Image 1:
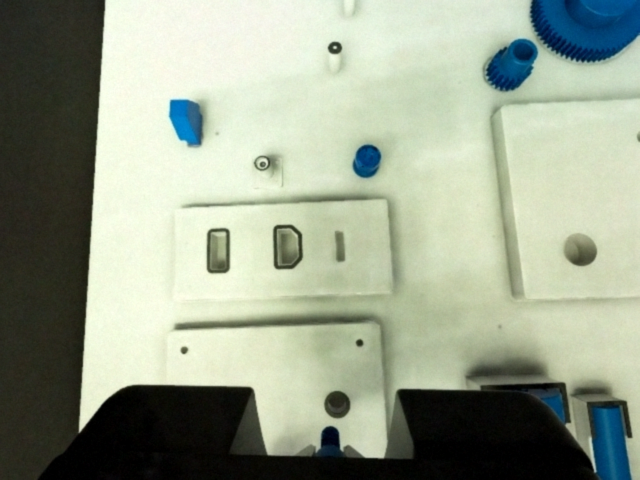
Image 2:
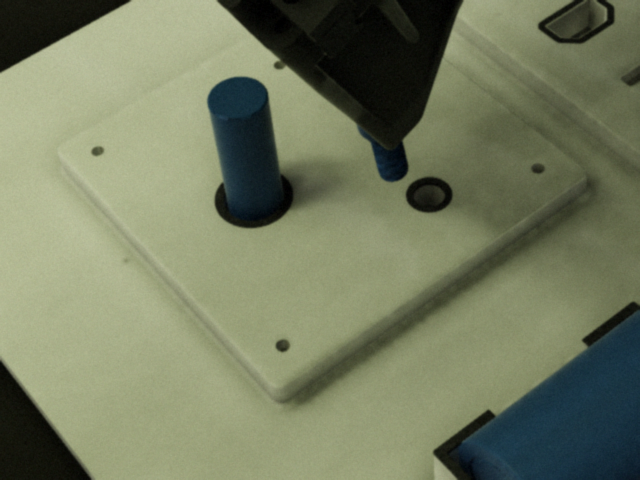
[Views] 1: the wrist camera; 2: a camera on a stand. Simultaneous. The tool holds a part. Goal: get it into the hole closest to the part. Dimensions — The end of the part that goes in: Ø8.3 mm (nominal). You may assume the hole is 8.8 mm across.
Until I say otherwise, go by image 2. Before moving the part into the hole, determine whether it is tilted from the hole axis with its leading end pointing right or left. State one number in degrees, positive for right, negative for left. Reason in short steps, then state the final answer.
Leading end at (393, 169)
10 mm back along its center line: (387, 147)
If it were straight, that would be at (392, 144)
The difference has a component of 4.7 px left
At about 3.79 px/mm, that's 4.7 / 3.79 = 1.2 mm
Its back end leans asin(1.2 / 10) = 7° that way, so its leading end points right
So: 7
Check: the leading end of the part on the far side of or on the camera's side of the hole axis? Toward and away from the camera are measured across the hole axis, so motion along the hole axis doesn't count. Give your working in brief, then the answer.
Image 2: leading end at (393, 169), hole at (429, 194)
Image 1: leading end at (330, 434), hole at (337, 404)
Let g be the gap along the axis, d the offset away from image 2's camera, and s the offset to the right in image 2
s ≈ -9.4 mm
In image 2 it looks 6.9 mm out along the axis: 0.65 g + 0.76 d + 0.01 s = 6.9
In image 1 it looks 12.1 mm out along the axis: 0.26 g - 0.63 d - 0.73 s = 12.1
Solving: g = 13.8 mm, d = -2.6 mm
So: camera's side
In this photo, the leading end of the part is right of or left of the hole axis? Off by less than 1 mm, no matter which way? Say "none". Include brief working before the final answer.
Leading end at (393, 169), hole at (429, 194)
Gap along the axis ≈ 13.9 mm
Pushed straight in, it lands at (395, 202)
Its miss has a component of 34.0 px left
Scale that way ≈ 3.6 px/mm
Offset = 34.0 / 3.6 = 9.4 mm
So: left
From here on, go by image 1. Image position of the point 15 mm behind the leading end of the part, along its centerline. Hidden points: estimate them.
(329, 453)
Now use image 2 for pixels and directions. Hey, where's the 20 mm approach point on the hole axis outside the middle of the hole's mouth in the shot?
(428, 146)
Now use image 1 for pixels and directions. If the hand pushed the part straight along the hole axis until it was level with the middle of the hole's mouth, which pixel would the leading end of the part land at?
(330, 424)
